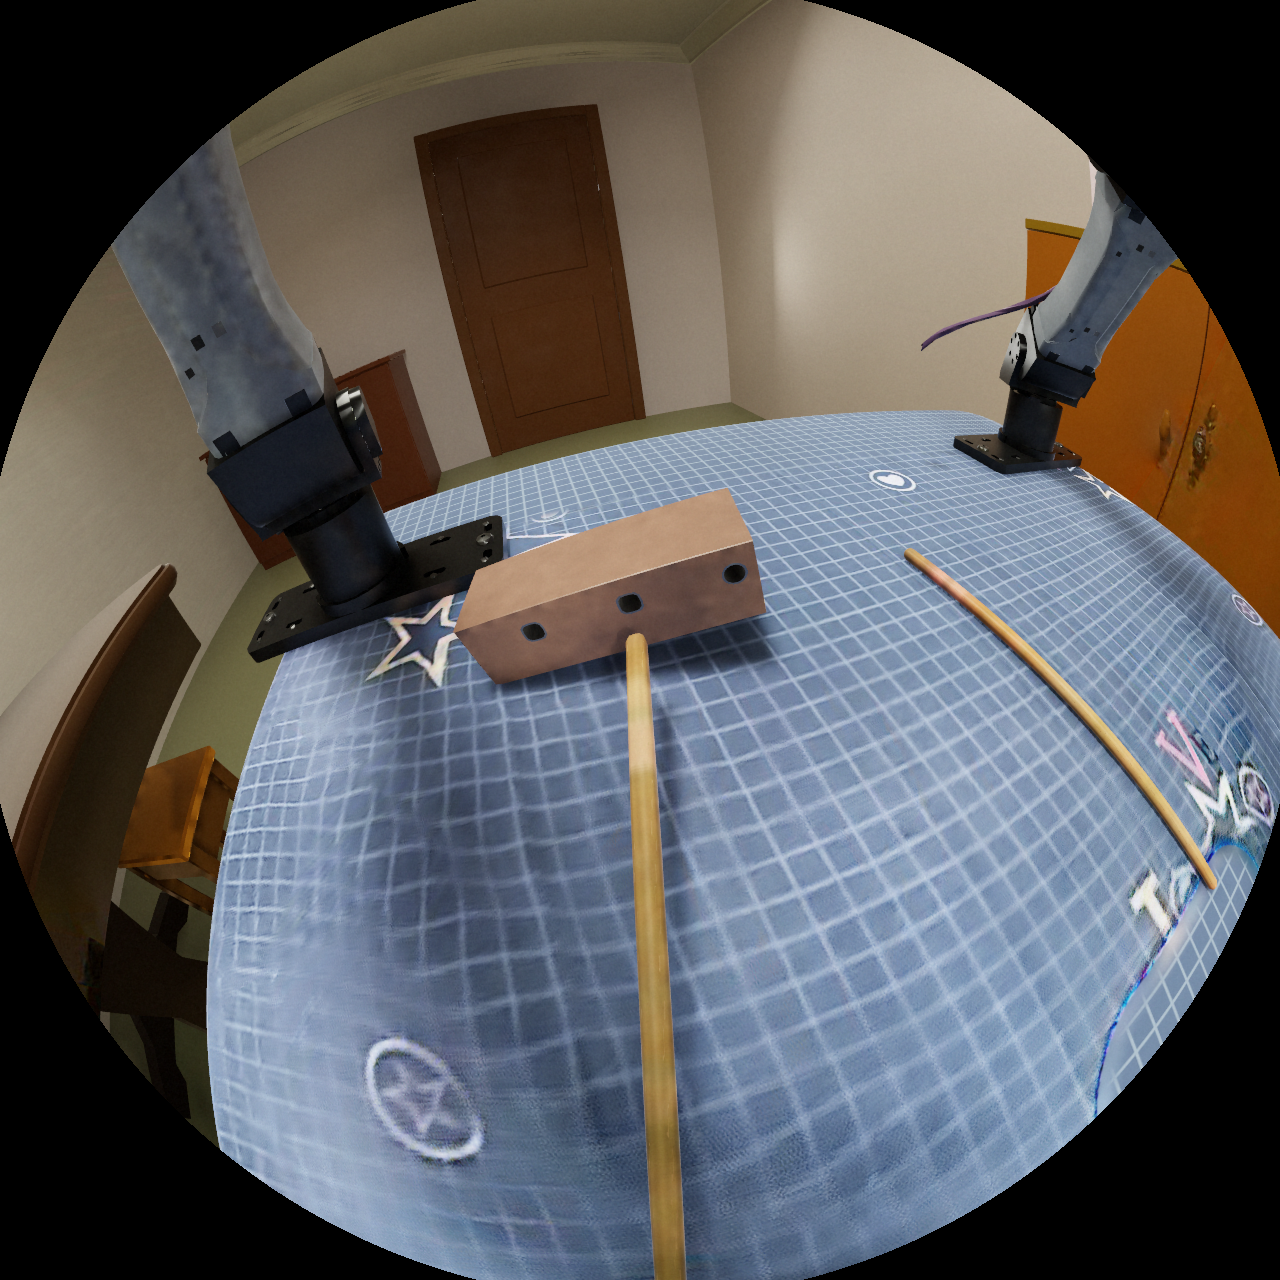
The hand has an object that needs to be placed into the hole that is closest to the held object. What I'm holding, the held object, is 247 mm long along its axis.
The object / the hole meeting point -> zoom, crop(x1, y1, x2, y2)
crop(570, 570, 700, 700)
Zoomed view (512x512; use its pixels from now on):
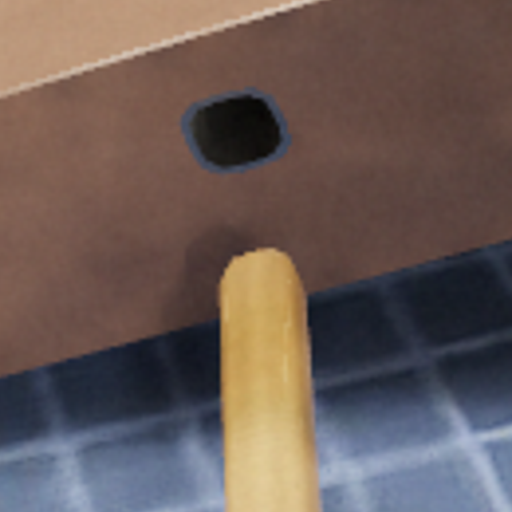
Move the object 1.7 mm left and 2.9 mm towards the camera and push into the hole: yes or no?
Yes. It's already straight, so go ahead.
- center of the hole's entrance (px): (235, 132)
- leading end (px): (261, 268)
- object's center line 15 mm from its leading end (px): (267, 391)
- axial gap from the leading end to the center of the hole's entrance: 15.7 mm
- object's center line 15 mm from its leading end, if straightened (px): (269, 393)
